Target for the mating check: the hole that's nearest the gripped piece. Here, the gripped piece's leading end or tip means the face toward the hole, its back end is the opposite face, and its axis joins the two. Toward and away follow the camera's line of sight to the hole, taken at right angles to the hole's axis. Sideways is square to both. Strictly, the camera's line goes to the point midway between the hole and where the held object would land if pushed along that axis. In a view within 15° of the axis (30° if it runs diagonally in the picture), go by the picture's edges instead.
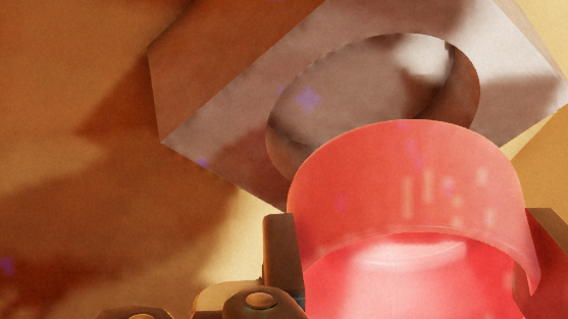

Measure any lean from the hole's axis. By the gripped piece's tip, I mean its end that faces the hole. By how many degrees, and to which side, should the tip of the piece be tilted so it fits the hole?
12° to the left

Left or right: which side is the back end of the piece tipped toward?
Left

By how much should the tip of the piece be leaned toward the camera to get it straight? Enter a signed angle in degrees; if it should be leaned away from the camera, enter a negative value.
6°
